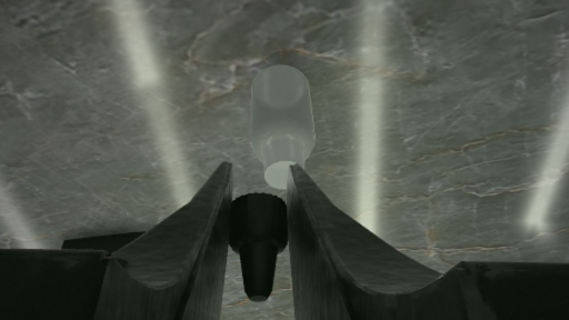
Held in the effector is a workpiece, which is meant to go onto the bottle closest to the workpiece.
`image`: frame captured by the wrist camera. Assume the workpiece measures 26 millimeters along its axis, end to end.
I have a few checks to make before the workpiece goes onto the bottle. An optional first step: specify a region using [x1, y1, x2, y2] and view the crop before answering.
[170, 70, 420, 320]
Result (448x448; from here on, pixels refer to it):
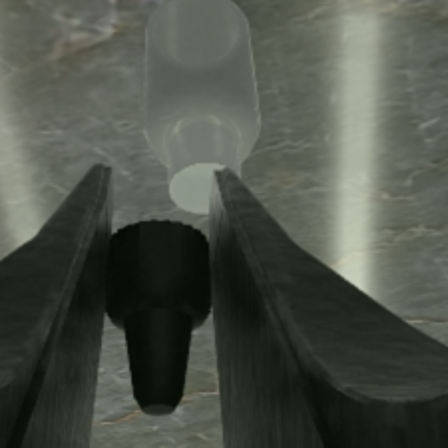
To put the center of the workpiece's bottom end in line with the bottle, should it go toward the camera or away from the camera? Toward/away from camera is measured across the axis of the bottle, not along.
Away
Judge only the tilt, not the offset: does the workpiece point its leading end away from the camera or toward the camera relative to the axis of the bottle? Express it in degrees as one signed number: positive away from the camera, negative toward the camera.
-13
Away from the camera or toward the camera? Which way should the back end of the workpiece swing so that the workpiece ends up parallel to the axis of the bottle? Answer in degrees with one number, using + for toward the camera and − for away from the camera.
13
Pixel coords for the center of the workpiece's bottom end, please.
(158, 244)
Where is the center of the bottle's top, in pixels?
(205, 189)
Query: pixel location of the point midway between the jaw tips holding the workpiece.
(159, 153)
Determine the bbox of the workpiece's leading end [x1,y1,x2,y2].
[107, 219, 209, 268]
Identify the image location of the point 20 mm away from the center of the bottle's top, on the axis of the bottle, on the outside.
(209, 285)
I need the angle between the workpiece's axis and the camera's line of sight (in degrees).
61
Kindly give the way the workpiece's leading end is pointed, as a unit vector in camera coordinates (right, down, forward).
[-0.03, -0.83, 0.56]
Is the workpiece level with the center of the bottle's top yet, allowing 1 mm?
No
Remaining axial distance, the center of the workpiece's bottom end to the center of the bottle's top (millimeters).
13.0 mm
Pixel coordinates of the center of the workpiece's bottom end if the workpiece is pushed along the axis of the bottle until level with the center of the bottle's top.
(158, 183)
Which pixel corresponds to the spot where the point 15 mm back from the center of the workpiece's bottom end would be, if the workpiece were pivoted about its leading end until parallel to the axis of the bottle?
(158, 325)
